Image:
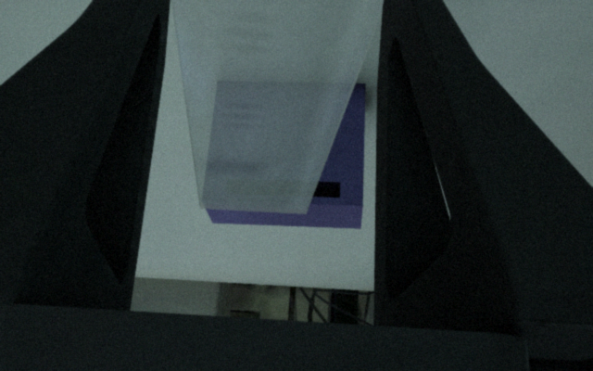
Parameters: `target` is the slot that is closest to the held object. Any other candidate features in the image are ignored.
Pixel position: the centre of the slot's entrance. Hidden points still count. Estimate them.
(282, 188)
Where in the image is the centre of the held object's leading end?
(253, 209)
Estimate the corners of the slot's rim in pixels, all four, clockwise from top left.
(227, 178), (340, 182), (339, 197), (225, 193)
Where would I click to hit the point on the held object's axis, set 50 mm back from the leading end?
(258, 164)
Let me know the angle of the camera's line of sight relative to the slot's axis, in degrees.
24°
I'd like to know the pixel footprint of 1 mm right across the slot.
2.4
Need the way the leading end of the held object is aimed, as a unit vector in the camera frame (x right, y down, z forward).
[-0.10, 0.33, 0.94]
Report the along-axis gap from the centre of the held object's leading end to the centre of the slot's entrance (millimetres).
6.2 mm
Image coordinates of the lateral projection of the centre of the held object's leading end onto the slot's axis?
(281, 181)
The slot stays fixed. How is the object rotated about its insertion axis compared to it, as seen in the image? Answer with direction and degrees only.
counterclockwise 2 degrees
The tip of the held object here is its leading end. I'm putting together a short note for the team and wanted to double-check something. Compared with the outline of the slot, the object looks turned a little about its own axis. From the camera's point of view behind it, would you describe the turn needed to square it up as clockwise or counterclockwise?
Clockwise
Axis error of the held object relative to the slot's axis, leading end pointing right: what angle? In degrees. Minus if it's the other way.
-8
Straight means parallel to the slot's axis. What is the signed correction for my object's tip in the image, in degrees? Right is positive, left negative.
8°
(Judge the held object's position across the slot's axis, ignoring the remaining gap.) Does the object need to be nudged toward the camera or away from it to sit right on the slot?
Away from it
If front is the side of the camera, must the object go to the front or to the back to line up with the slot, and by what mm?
To the back, 8.7 mm.
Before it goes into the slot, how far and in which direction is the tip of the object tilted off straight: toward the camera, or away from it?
7° away from the camera
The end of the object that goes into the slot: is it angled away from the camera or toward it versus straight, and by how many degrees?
Away from the camera, 7°
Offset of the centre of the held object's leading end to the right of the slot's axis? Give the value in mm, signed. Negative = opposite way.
-13.9
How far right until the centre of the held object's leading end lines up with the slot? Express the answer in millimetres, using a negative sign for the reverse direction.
+13.9
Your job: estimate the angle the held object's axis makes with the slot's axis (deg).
10°
